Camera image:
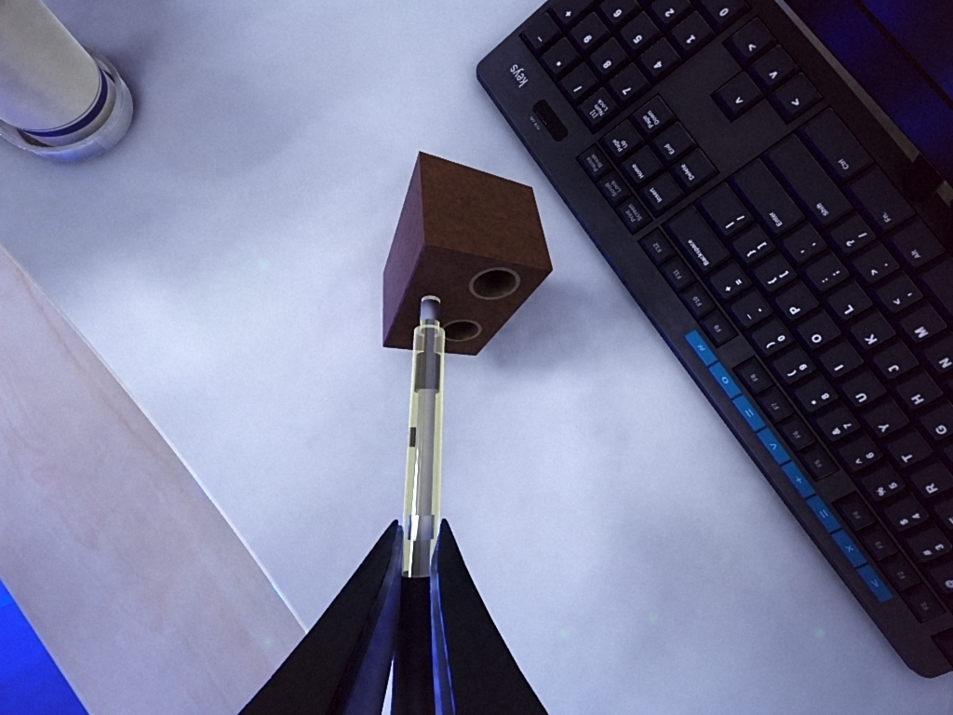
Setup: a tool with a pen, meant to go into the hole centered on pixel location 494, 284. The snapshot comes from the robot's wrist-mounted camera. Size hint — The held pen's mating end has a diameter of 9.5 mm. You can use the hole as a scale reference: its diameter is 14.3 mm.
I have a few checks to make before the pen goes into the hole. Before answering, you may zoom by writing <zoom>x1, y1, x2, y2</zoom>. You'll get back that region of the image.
<zoom>310, 190, 550, 430</zoom>
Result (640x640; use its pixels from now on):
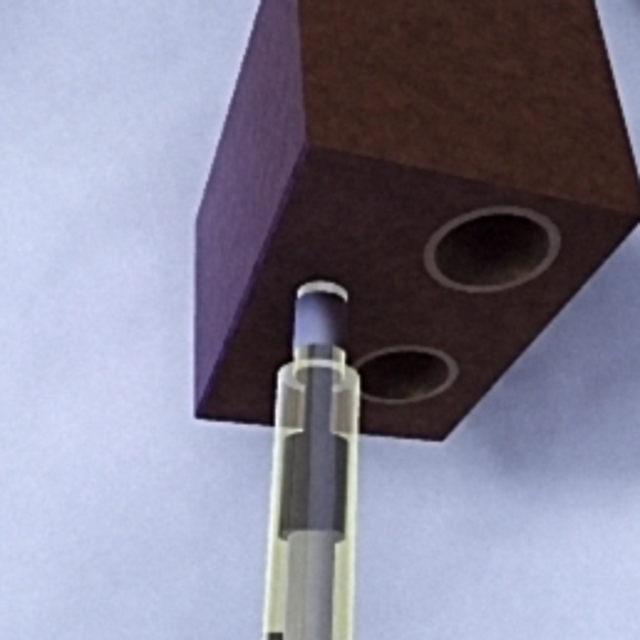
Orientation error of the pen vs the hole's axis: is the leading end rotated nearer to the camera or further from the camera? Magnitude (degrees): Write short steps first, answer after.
If it were straight, the pen would be seen about 55° from end-on
It's seen about 60° from end-on
Its back end leans 60 - 55 = 5° further from the camera, so its leading end points nearer to the camera
Final answer: nearer, 5°
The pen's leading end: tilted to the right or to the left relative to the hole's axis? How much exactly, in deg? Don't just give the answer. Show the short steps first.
Leading end at [322, 294]
30 mm back along its center line: [312, 527]
If it were straight, that would be at [337, 519]
The difference has a component of 27.4 px to the left
At about 9.01 px/mm, that's 27.4 / 9.01 = 3.0 mm
Its back end leans asin(3.0 / 30) = 6° that way, so its leading end points to the right
Final answer: right, 6°
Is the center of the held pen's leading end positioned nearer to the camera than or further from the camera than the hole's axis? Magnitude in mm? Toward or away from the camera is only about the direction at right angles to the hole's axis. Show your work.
Leading end at [322, 294], hole at [492, 252]
Gap along the axis ≈ 2.0 mm
Pushed straight in, it lands at [321, 280]
Its miss has a component of 10.3 px further from the camera
Scale that way ≈ 4.86 px/mm
Offset = 10.3 / 4.86 = 2.1 mm
Final answer: further, 2.1 mm
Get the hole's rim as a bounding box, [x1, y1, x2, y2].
[433, 213, 549, 286]
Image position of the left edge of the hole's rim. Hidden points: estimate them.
[433, 258]
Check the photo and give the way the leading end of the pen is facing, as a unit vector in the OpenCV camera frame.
[-0.01, -0.93, 0.36]
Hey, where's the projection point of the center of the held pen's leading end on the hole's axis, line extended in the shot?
[494, 265]
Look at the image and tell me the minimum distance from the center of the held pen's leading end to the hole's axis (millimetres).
21.5 mm
